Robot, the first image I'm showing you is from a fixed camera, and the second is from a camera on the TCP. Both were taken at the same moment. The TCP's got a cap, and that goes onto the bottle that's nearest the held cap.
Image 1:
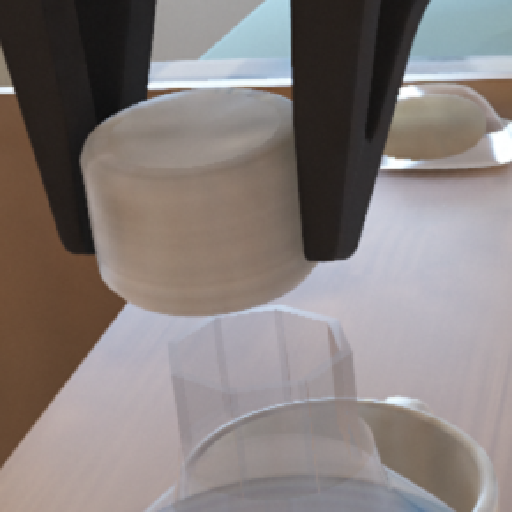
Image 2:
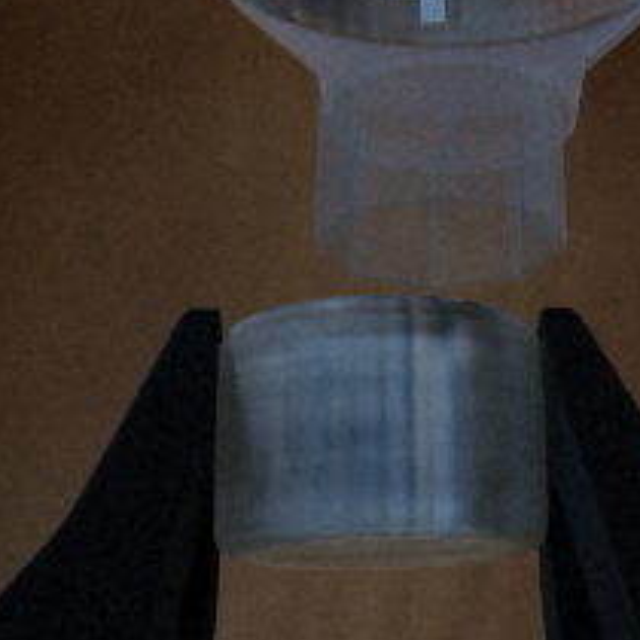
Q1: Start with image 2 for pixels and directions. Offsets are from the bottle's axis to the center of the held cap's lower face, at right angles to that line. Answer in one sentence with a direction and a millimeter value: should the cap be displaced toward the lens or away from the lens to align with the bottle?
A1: It should be displaced 4.5 mm away from the lens.

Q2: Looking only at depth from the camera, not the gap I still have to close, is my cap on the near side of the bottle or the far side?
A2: It's on the near side.

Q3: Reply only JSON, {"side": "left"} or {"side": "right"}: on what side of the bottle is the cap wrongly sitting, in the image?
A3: {"side": "left"}

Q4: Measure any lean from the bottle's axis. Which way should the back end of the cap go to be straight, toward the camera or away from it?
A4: Toward the camera, by 7°.

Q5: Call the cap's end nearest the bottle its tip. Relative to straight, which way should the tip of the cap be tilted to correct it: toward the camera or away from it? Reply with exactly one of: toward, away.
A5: away

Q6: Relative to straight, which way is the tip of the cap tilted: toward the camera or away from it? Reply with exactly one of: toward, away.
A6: toward
